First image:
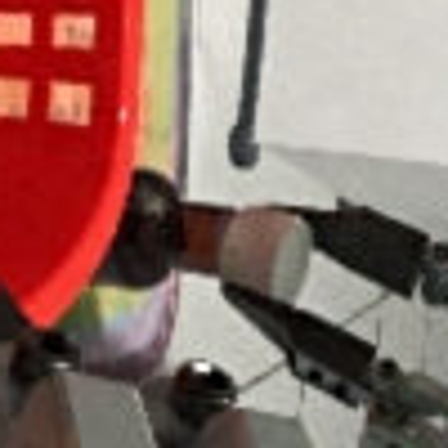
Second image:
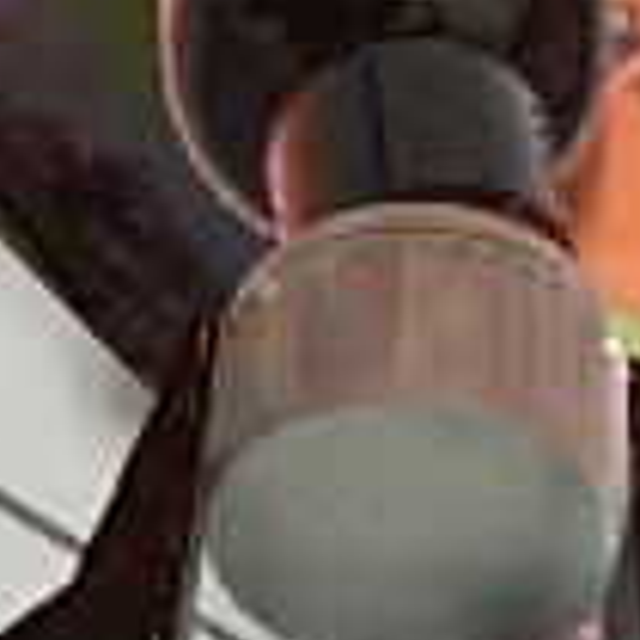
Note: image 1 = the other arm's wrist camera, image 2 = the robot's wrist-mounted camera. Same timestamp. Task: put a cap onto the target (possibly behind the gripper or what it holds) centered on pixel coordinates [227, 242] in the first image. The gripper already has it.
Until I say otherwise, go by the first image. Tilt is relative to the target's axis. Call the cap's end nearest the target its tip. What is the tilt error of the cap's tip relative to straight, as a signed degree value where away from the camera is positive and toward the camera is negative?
+4°
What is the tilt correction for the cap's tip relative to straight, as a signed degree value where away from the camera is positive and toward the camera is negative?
-4°
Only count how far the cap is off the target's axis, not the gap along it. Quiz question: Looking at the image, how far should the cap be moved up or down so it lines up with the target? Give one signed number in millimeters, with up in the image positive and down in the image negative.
+1.7 mm
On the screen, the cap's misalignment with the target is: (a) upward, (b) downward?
(b) downward
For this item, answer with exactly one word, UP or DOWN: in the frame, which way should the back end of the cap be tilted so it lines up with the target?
UP
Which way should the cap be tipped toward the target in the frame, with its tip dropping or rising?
dropping
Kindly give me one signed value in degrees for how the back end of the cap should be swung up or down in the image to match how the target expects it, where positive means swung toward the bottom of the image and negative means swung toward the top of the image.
-8°
